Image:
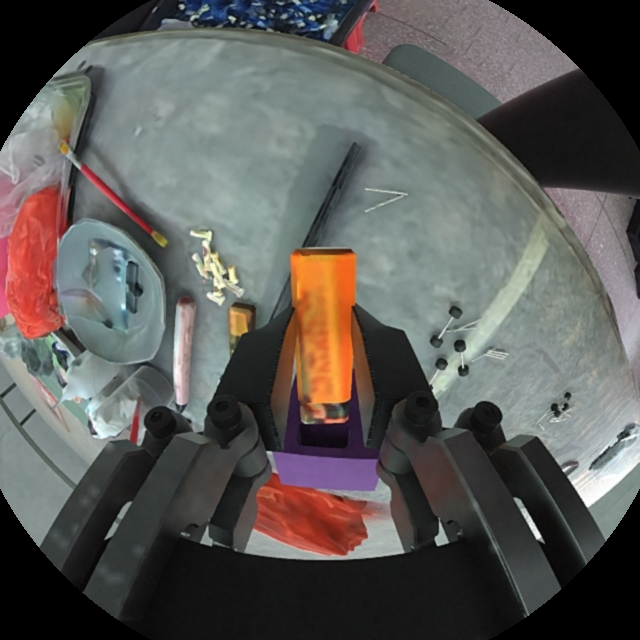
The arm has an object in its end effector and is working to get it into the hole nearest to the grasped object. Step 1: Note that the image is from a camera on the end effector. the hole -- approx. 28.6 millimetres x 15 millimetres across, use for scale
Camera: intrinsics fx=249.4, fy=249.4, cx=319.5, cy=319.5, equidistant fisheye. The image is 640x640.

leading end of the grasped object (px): (324, 419)
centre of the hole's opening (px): (323, 436)
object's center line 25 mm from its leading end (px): (324, 378)
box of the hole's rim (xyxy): [296, 423, 349, 448]
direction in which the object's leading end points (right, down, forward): [0.01, 0.94, 0.35]
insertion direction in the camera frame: [0.01, 0.90, 0.44]
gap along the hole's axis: 14.3 mm
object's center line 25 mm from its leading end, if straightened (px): (324, 382)
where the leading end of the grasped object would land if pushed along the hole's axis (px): (324, 435)
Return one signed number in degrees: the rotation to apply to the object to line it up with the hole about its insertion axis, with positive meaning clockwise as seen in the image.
8
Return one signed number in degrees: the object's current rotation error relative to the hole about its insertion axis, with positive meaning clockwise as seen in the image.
-8
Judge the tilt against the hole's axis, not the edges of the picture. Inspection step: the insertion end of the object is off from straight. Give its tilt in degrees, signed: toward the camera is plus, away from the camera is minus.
6°
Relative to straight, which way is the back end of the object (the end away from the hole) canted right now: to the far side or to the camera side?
Far side
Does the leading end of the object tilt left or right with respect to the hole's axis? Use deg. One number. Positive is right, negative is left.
0
